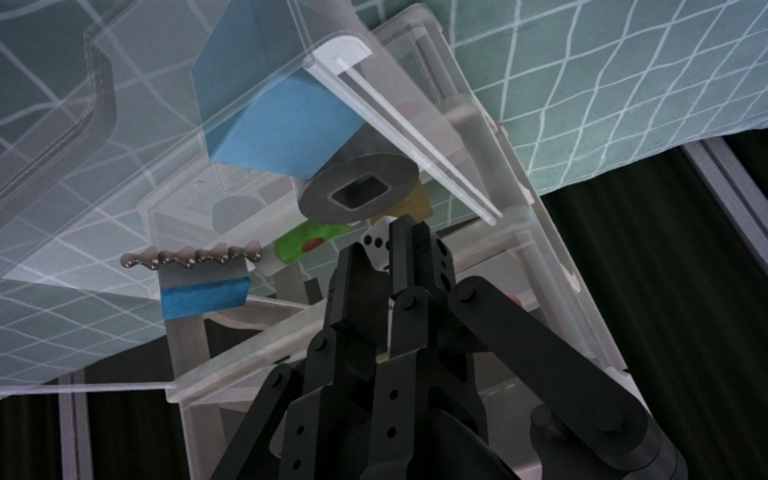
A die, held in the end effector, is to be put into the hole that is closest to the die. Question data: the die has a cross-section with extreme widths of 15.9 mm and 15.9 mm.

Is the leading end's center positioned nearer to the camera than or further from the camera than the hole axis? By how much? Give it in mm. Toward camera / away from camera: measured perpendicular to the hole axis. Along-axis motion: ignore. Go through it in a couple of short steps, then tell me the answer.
Leading end at (383, 227), hole at (360, 192)
Gap along the axis ≈ 17.8 mm
Pushed straight in, it lands at (369, 188)
Its miss has a component of 0.6 px nearer to the camera
Scale that way ≈ 1.25 px/mm
Offset = 0.6 / 1.25 = 0.5 mm
Final answer: 0.5 mm nearer
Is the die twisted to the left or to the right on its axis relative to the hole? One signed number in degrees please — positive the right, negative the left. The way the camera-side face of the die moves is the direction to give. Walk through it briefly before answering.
Across its leading end, its midline runs from (370, 238) to (397, 215)
Matched to the hole, that would run from (367, 238) to (400, 216)
So it's rolled about 15° to the left
Final answer: -15
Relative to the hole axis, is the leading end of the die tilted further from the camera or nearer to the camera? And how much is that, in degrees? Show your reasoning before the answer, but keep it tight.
Leading end at (383, 227)
10 mm back along its center line: (394, 249)
If it were straight, that would be at (391, 250)
The difference has a component of 0.3 px nearer to the camera
At about 1.0 px/mm, that's 0.3 / 1.0 = 0.3 mm
Its back end leans asin(0.3 / 10) = 2° that way, so its leading end points further from the camera
Final answer: 2° further
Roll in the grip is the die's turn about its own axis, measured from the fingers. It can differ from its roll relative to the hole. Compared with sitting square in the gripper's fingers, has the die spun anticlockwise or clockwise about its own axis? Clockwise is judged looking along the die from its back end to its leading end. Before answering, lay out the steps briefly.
Across its leading end, its midline runs from (370, 238) to (397, 215)
Square in the fingers, that would run from (368, 238) to (399, 215)
So it's rolled about 8° anticlockwise
Final answer: Anticlockwise
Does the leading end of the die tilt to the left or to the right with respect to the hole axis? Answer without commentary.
Left
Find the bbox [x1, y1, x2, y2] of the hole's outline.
[328, 172, 390, 210]
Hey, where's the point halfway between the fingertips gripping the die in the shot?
(389, 259)
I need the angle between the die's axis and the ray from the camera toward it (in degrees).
64
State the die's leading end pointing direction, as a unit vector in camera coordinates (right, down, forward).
[-0.40, -0.82, 0.42]
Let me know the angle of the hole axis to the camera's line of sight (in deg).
61
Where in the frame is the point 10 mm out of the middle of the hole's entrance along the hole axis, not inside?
(367, 213)
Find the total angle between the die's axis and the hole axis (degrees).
6
